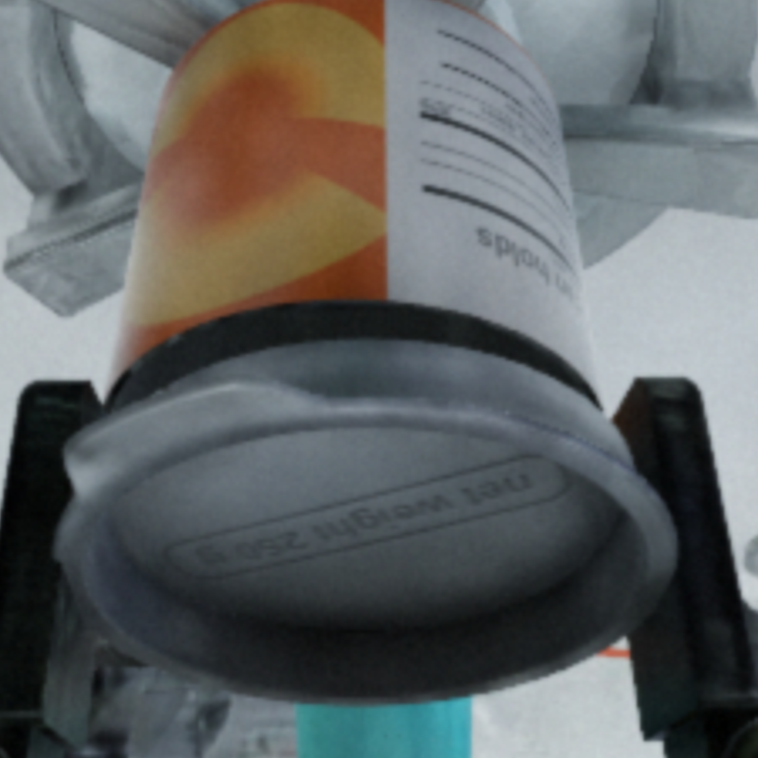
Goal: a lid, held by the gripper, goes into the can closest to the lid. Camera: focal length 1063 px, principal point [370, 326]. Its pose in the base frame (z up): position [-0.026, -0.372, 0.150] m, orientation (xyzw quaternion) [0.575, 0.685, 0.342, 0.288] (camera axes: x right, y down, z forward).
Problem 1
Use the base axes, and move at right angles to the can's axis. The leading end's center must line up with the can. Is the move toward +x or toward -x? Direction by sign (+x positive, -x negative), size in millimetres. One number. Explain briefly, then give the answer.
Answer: Move to the right ≈ -1.5 mm, along [-0.16, 0.99, 0.00]
Move further from the camera ≈ 10.8 mm, along [0.99, 0.16, 0.00]
x: -1.5 × -0.16 + 10.8 × 0.99 = 10.9 mm
=> 10.9
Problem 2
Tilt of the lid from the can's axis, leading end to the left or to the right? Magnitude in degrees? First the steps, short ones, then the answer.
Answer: Leading end at [365, 511]
10 mm back along its center line: [366, 592]
If it were straight, that would be at [364, 595]
The difference has a component of 1.0 px to the right
At about 9.3 px/mm, that's 1.0 / 9.3 = 0.1 mm
Its rear end leans asin(0.1 / 10) = 1° that way, so its leading end points to the left
=> 1° left
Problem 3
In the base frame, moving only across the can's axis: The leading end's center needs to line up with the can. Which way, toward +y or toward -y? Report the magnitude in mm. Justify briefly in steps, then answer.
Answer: Move to the right ≈ -1.5 mm, along [-0.16, 0.99, 0.00]
Move further from the camera ≈ 10.8 mm, along [0.99, 0.16, 0.00]
y: -1.5 × 0.99 + 10.8 × 0.16 = 0.2 mm
=> 0.2 mm +y
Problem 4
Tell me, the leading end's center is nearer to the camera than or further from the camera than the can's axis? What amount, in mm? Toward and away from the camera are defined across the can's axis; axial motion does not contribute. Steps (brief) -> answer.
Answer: Leading end at [365, 511], can at [353, 451]
Gap along the axis ≈ 14.0 mm
Pushed straight in, it lands at [365, 406]
Its miss has a component of 45.0 px nearer to the camera
Scale that way ≈ 4.17 px/mm
Offset = 45.0 / 4.17 = 10.8 mm
=> 10.8 mm nearer
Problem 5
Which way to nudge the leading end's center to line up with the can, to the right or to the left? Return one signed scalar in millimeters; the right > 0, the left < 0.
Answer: -1.5
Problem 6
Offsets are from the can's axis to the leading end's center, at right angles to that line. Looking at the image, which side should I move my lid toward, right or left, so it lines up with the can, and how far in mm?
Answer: Left, 1.5 mm
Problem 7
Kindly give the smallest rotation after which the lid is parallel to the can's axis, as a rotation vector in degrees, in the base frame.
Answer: [0, 4, 0]
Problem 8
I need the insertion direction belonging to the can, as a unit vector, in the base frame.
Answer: [0.00, 0.00, -1.00]
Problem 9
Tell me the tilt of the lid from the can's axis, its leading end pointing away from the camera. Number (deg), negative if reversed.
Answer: 4
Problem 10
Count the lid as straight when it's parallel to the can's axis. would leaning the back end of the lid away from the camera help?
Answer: yes
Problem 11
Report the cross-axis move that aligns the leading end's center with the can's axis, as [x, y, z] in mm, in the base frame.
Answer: [10.9, 0.2, 0.0]
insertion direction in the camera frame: [0.00, -0.80, 0.60]
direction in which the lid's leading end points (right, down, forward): [-0.01, -0.76, 0.66]
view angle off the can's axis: 60°
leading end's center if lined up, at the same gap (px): [352, 552]
